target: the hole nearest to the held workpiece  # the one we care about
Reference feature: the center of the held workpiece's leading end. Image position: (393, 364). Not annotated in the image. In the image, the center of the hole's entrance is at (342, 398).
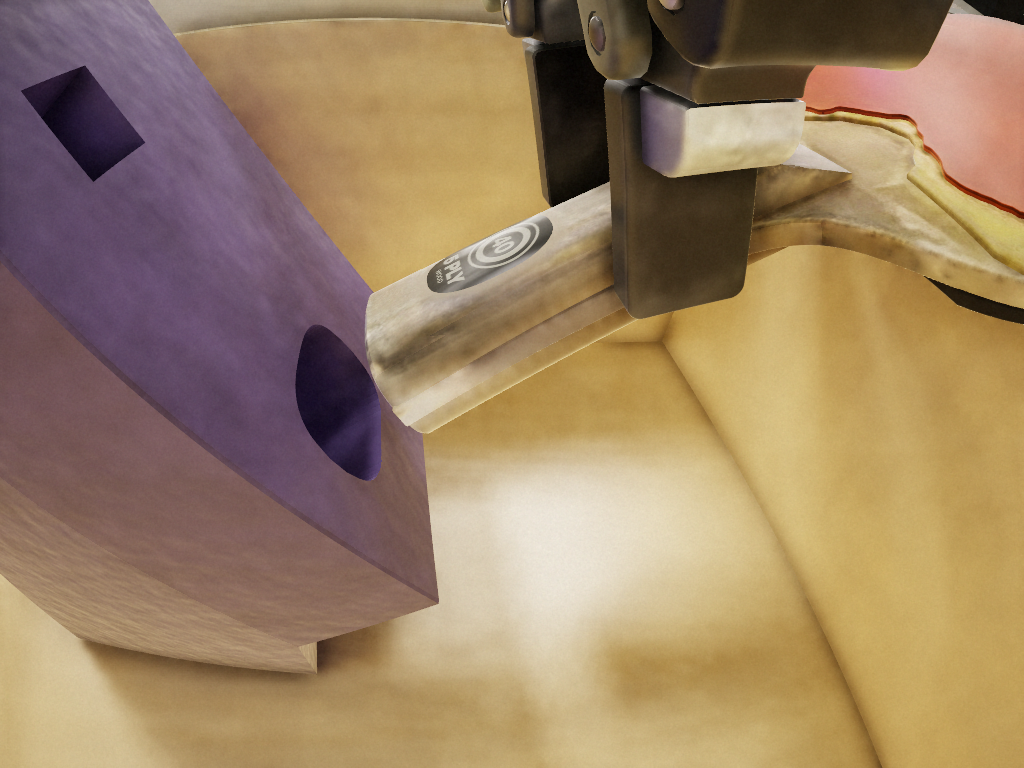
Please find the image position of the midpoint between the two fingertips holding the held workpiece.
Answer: (630, 242)

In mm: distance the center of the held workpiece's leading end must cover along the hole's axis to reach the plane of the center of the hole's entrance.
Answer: 13.8 mm

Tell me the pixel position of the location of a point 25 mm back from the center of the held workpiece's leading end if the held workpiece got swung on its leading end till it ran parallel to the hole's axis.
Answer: (497, 308)

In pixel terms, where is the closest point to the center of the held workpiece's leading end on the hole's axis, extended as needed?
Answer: (394, 370)

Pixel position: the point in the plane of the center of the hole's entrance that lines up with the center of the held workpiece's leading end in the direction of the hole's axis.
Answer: (341, 392)

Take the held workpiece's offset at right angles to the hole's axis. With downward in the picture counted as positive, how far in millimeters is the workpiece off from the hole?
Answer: -1.3 mm

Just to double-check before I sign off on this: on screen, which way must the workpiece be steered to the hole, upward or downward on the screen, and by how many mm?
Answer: Downward, 1.3 mm

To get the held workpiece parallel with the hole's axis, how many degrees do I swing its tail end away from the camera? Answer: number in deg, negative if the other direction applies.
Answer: -1

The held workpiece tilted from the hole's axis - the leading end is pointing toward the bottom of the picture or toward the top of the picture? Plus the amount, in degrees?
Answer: 1° up
